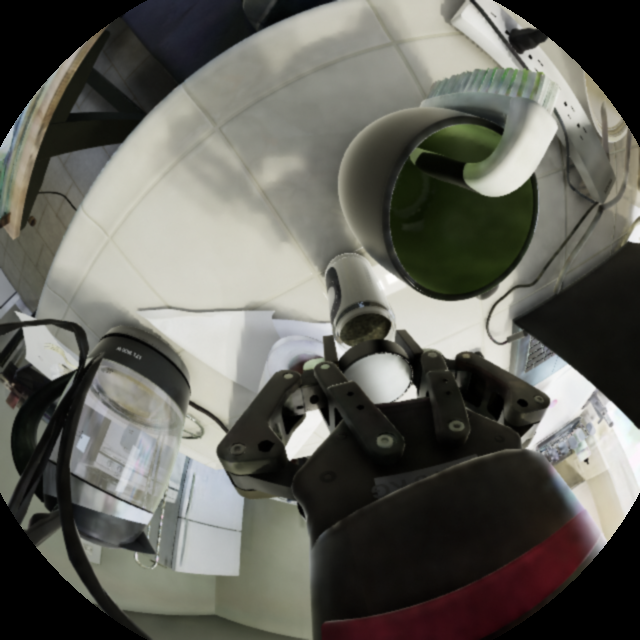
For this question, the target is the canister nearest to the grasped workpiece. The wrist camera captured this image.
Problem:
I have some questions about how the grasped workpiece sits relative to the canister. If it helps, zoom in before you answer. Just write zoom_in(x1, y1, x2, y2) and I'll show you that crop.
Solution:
zoom_in(310, 280, 460, 430)
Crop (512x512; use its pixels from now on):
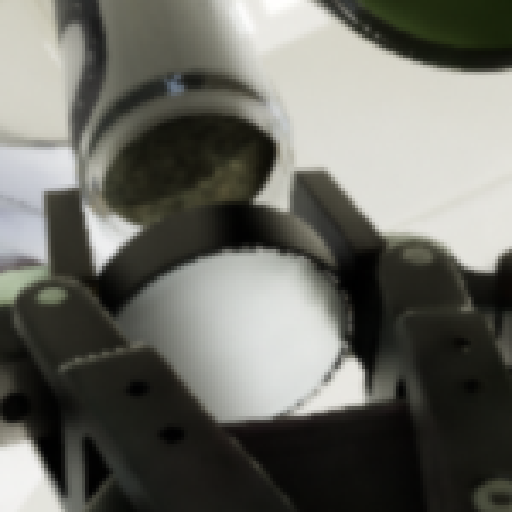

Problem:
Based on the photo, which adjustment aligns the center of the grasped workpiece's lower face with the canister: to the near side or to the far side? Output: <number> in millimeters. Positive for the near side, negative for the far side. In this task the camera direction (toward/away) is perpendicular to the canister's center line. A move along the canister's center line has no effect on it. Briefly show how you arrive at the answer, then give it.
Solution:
Leading end at (212, 307), canister at (189, 170)
Gap along the axis ≈ 28.4 mm
Pushed straight on, it lands at (184, 198)
Its miss has a component of 25.3 px to the far side
Scale that way ≈ 3.73 px/mm
Offset = 25.3 / 3.73 = 6.8 mm
Answer: 6.8

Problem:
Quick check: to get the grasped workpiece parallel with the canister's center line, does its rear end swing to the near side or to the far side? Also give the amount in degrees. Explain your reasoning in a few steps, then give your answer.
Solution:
If it were straight, the grasped workpiece would be seen about 52° from end-on
It's seen about 43° from end-on
Its rear end leans 52 - 43 = 9° to the near side, so its leading end points to the far side
Answer: far side, 9°
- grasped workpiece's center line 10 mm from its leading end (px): (224, 346)
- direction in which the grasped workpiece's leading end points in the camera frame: [-0.04, -0.48, 0.87]
